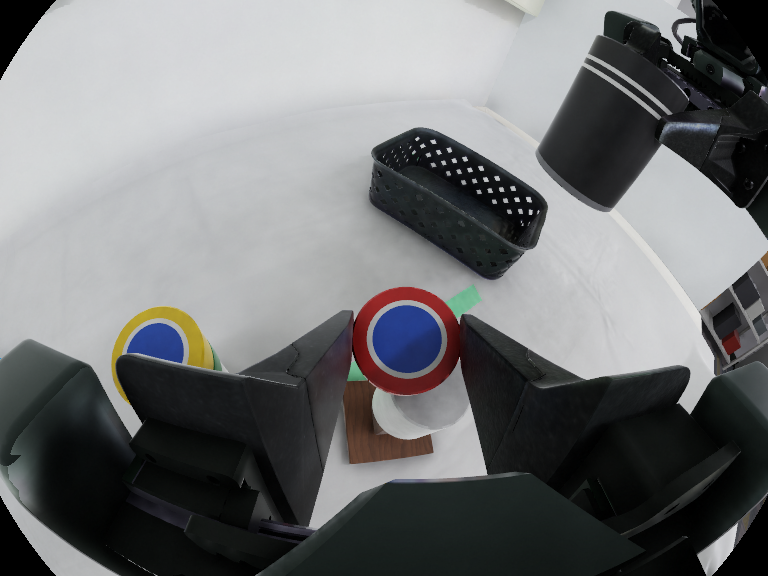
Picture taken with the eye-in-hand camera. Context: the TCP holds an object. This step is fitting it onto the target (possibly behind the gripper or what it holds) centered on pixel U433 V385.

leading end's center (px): (404, 345)
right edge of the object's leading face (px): (454, 346)
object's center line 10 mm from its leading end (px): (406, 340)
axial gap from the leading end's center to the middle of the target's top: 15.8 mm
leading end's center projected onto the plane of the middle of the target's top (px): (394, 359)
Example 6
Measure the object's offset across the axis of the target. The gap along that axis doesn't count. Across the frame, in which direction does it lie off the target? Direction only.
left
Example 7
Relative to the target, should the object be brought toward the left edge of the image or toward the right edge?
It should be brought toward the right edge.
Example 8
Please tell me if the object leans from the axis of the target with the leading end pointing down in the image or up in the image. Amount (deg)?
12 degrees up
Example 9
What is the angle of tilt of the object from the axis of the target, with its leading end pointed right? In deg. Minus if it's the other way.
11
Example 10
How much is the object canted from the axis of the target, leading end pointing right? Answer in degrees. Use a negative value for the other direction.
11
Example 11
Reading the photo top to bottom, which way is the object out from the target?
Toward the top
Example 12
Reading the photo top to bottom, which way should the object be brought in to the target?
Toward the bottom
